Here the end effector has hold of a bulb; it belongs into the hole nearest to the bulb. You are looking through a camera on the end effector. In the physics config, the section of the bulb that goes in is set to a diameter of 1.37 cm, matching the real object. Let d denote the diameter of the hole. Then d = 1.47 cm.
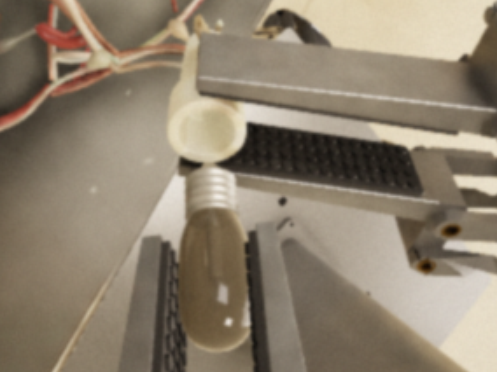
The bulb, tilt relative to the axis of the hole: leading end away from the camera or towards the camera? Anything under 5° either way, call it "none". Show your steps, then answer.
Leading end at [209, 165]
30 mm back along its center line: [215, 276]
If it were straight, that would be at [208, 256]
The difference has a component of 23.3 px away from the camera
At about 2.93 px/mm, that's 23.3 / 2.93 = 8.0 mm
Its back end leans asin(8.0 / 30) = 15° that way, so its leading end points towards the camera
Answer: towards
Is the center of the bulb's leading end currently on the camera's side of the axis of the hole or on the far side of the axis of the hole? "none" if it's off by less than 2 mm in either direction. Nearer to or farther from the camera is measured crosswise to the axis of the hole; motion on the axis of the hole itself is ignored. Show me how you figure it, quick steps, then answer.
Leading end at [209, 165], hole at [206, 133]
Gap along the axis ≈ 3.6 mm
Pushed straight in, it lands at [209, 156]
Its miss has a component of 23.2 px away from the camera
Scale that way ≈ 2.85 px/mm
Offset = 23.2 / 2.85 = 8.1 mm
Answer: far side
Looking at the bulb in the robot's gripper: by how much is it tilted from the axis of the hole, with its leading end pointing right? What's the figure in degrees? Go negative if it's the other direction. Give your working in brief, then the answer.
Leading end at [209, 165]
30 mm back along its center line: [215, 276]
If it were straight, that would be at [208, 256]
The difference has a component of 7.0 px right
At about 4.39 px/mm, that's 7.0 / 4.39 = 1.6 mm
Its back end leans asin(1.6 / 30) = 3° that way, so its leading end points left
Answer: -3
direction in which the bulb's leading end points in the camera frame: [-0.07, -0.71, 0.70]
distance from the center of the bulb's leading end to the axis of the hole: 8.2 mm
